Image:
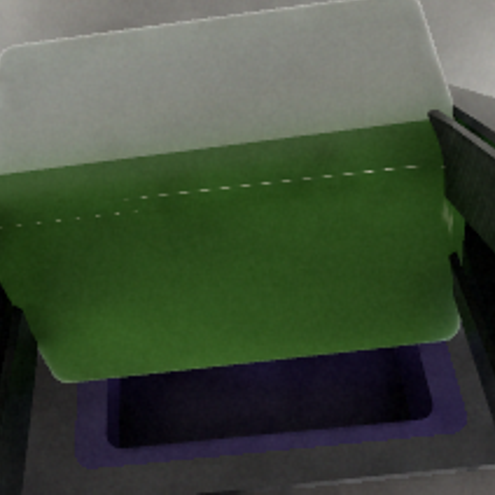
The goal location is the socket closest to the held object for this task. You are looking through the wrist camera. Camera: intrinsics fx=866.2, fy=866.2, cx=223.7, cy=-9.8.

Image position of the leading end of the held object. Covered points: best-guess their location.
x=249, y=276
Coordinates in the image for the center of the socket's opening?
x=262, y=350
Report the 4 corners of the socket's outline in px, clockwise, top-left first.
x=109, y=291, x=397, y=265, x=436, y=418, x=105, y=450
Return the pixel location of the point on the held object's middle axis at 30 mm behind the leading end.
x=215, y=133
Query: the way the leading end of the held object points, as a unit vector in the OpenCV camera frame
[0.15, 0.76, 0.64]
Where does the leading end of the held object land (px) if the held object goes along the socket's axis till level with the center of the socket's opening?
x=251, y=395
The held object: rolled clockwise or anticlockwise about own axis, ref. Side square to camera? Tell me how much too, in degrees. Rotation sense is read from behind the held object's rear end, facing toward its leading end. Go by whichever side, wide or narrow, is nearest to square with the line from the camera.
clockwise, 8°
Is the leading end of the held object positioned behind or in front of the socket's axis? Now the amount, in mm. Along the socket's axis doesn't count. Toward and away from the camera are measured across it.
in front, 7.7 mm
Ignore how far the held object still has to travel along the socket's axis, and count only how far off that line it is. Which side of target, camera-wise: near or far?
Near.
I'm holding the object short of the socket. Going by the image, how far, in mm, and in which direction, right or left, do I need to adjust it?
2.0 mm, right
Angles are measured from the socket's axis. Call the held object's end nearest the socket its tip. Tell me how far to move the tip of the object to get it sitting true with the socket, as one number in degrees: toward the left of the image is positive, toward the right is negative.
7°
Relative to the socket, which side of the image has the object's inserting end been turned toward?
Right
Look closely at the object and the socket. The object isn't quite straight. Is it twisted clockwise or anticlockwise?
clockwise
